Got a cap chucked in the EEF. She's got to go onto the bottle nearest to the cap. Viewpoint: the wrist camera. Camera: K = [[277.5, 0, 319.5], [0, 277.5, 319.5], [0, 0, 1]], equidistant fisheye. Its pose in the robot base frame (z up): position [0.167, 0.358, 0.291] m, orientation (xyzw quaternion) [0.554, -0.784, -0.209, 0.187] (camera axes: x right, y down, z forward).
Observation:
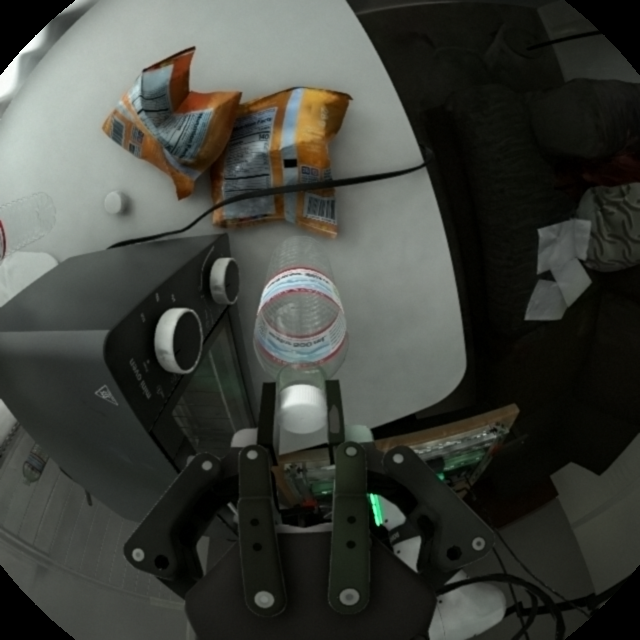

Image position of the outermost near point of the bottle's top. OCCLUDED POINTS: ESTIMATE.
(301, 361)

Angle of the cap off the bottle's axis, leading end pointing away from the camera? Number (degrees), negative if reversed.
0

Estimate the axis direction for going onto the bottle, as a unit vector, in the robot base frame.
[0.00, 0.00, -1.00]

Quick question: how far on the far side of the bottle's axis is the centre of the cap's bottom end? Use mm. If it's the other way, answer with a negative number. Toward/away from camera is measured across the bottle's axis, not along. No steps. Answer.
3.4

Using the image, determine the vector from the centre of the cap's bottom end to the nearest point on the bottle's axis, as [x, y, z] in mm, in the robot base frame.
[3.2, -1.1, 0.0]

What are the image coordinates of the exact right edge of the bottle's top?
(327, 380)

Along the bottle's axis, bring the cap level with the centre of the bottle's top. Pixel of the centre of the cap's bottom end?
(301, 385)

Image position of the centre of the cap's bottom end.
(302, 402)

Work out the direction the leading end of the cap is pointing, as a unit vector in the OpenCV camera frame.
[-0.05, -0.54, 0.84]

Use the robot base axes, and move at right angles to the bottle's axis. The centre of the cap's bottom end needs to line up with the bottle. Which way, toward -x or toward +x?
+x

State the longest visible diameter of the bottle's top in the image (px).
51

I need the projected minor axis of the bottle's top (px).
36

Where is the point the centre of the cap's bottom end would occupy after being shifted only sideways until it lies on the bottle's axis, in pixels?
(302, 398)

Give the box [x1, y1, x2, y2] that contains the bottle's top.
[276, 361, 327, 397]

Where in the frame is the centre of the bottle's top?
(301, 380)

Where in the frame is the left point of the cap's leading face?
(276, 402)

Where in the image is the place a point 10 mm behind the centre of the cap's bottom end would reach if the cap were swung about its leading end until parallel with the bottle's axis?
(302, 417)
